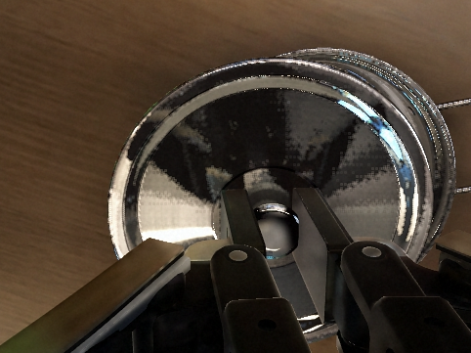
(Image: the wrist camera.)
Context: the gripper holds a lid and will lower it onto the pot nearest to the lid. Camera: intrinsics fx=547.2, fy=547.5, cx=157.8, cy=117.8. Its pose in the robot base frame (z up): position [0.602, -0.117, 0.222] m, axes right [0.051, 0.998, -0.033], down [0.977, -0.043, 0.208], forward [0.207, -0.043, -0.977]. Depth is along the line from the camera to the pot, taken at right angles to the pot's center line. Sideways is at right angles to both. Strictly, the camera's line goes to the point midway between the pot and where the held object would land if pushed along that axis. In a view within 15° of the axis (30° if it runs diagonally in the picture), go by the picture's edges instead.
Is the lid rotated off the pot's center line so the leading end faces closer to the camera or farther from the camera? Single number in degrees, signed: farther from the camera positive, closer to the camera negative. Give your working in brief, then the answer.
Leading end at (266, 213)
10 mm back along its center line: (271, 229)
If it were straight, that would be at (272, 226)
The difference has a component of 2.6 px farther from the camera
At about 3.21 px/mm, that's 2.6 / 3.21 = 0.8 mm
Its back end leans asin(0.8 / 10) = 5° that way, so its leading end points closer to the camera
Final answer: -5

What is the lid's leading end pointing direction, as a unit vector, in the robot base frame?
[-0.10, 0.02, -0.99]

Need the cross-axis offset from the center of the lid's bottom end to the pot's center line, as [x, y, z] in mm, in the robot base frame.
[2.2, 22.5, 0.0]

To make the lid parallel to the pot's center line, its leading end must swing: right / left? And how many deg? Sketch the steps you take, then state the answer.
Leading end at (266, 213)
10 mm back along its center line: (271, 229)
If it were straight, that would be at (272, 226)
The difference has a component of 2.2 px left
At about 3.41 px/mm, that's 2.2 / 3.41 = 0.6 mm
Its back end leans asin(0.6 / 10) = 3° that way, so its leading end points right
Final answer: left, 3 degrees

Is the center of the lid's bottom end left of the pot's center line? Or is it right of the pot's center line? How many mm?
left, 18.7 mm

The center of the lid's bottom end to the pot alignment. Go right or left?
right

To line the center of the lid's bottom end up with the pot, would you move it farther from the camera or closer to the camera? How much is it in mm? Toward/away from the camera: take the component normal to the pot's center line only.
farther, 12.7 mm
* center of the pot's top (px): (315, 185)
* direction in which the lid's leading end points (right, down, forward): [0.04, -0.31, 0.95]
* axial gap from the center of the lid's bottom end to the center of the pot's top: 29.9 mm
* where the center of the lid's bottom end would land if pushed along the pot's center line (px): (253, 182)
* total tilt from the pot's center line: 6 degrees
